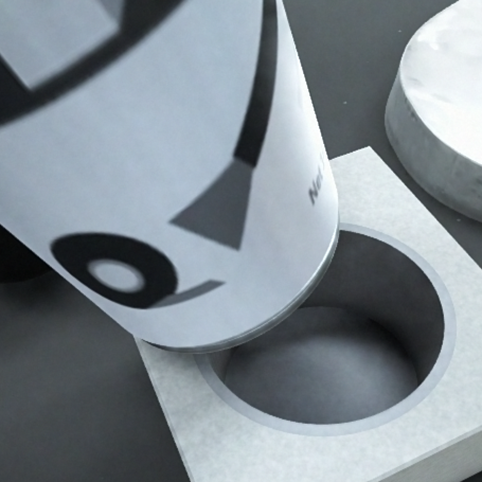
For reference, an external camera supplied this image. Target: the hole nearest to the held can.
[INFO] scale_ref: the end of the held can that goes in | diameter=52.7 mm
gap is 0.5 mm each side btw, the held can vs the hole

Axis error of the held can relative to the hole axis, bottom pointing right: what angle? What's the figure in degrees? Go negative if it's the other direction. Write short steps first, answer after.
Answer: Bottom at (221, 248)
30 mm back along its center line: (137, 117)
If it were straight, that would be at (187, 101)
The difference has a component of 52.4 px left
At about 6.44 px/mm, that's 52.4 / 6.44 = 8.1 mm
Its tail end leans asin(8.1 / 30) = 16° that way, so its bottom points right
Final answer: 16
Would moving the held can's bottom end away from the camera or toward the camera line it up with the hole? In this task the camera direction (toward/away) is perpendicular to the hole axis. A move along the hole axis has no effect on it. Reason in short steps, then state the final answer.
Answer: Bottom at (221, 248), hole at (321, 315)
Gap along the axis ≈ 10.5 mm
Pushed straight in, it lands at (230, 282)
Its miss has a component of 42.9 px away from the camera
Scale that way ≈ 3.42 px/mm
Offset = 42.9 / 3.42 = 12.5 mm
Final answer: toward
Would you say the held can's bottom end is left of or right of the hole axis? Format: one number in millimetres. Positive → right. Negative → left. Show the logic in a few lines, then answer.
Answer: Bottom at (221, 248), hole at (321, 315)
Gap along the axis ≈ 10.5 mm
Pushed straight in, it lands at (230, 282)
Its miss has a component of 86.7 px left
Scale that way ≈ 4.4 px/mm
Offset = 86.7 / 4.4 = 19.7 mm
Final answer: -19.7
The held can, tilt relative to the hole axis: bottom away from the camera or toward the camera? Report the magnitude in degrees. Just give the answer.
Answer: away, 2°
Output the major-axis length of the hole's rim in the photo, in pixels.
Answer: 243 px
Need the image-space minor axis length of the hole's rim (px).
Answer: 194 px
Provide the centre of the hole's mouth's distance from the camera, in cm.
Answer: 10.5 cm
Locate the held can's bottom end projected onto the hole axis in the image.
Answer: (321, 282)
